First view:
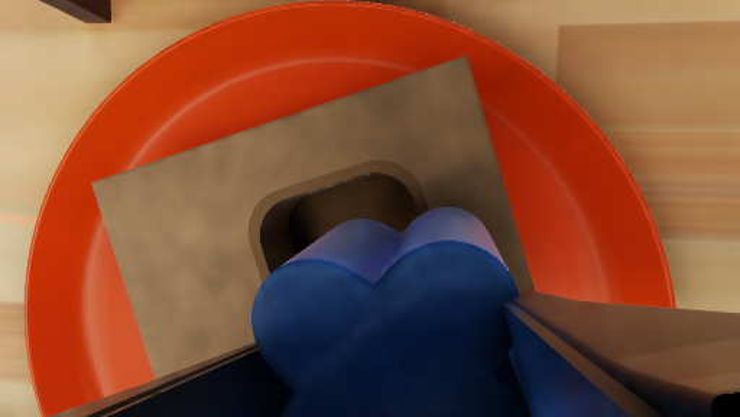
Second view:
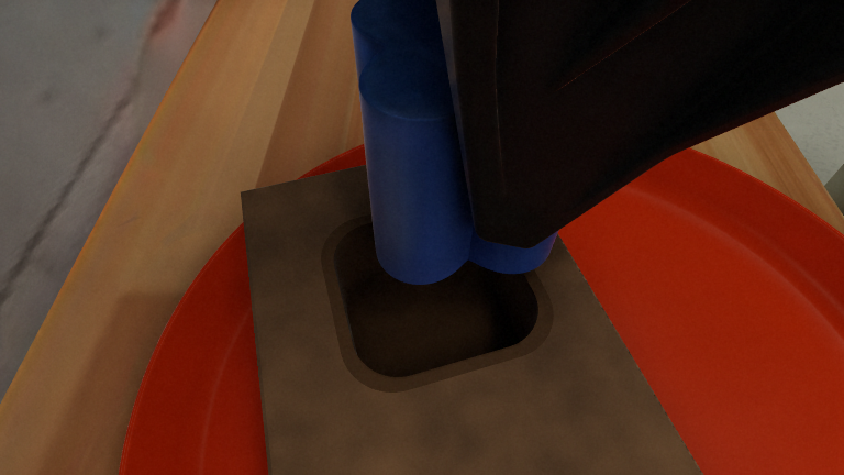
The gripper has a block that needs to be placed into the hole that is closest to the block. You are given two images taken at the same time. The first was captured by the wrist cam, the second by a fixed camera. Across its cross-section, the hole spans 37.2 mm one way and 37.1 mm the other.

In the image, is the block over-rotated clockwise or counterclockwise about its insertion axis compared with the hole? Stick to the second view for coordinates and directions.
clockwise
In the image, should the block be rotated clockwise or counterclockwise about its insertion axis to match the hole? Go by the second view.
counterclockwise
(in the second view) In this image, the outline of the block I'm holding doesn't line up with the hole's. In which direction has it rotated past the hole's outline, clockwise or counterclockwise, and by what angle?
Clockwise, 8.6°.
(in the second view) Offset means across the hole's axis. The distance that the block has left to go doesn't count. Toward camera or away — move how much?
15 mm toward the camera.
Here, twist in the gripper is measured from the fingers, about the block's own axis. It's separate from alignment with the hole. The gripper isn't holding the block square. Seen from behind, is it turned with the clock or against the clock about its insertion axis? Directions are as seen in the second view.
It's turned with the clock.
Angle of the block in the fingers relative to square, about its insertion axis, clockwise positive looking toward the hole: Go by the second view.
+5.6°
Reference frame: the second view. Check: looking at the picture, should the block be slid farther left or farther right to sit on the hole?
Farther left
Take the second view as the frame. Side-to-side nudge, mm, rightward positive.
-5 mm
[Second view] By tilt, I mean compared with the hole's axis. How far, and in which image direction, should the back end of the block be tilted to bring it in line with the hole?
1.7° to the left
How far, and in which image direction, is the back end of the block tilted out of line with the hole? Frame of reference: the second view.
1.7° to the right
